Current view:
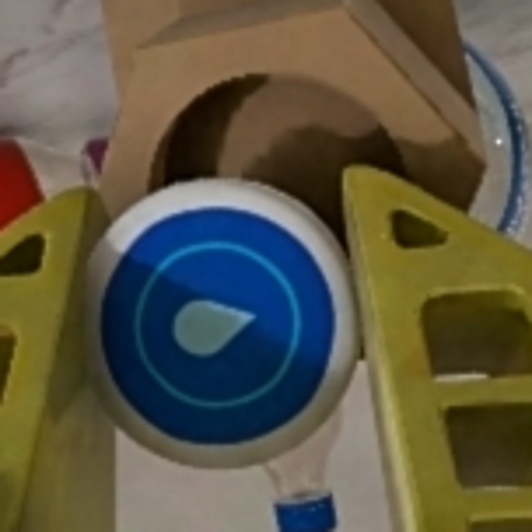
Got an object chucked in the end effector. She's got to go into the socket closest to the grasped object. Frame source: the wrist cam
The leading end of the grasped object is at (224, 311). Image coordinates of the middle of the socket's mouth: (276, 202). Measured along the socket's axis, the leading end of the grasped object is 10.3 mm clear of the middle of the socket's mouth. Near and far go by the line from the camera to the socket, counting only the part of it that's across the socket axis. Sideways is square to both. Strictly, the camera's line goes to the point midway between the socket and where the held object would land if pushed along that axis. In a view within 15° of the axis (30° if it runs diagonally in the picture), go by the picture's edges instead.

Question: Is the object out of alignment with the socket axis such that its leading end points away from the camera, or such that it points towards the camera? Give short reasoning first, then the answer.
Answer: Leading end at (224, 311)
10 mm back along its center line: (219, 319)
If it were straight, that would be at (208, 347)
The difference has a component of 27.3 px towards the camera
At about 8.42 px/mm, that's 27.3 / 8.42 = 3.2 mm
Its rear end leans asin(3.2 / 10) = 19° that way, so its leading end points away from the camera
Final answer: away
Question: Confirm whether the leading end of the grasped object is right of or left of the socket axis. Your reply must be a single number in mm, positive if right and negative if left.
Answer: -0.4
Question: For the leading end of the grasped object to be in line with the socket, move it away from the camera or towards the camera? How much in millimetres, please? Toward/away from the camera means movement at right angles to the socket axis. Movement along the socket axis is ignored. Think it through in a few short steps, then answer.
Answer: Leading end at (224, 311), socket at (276, 202)
Gap along the axis ≈ 10.3 mm
Pushed straight in, it lands at (238, 280)
Its miss has a component of 86.7 px away from the camera
Scale that way ≈ 7.56 px/mm
Offset = 86.7 / 7.56 = 11.5 mm
Final answer: towards, 11.5 mm
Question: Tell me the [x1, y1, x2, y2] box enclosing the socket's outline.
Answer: [147, 72, 410, 325]
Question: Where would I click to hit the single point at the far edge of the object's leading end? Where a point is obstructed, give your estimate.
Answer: (169, 433)
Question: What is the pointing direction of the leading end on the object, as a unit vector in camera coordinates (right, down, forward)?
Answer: [0.07, 0.07, 0.99]
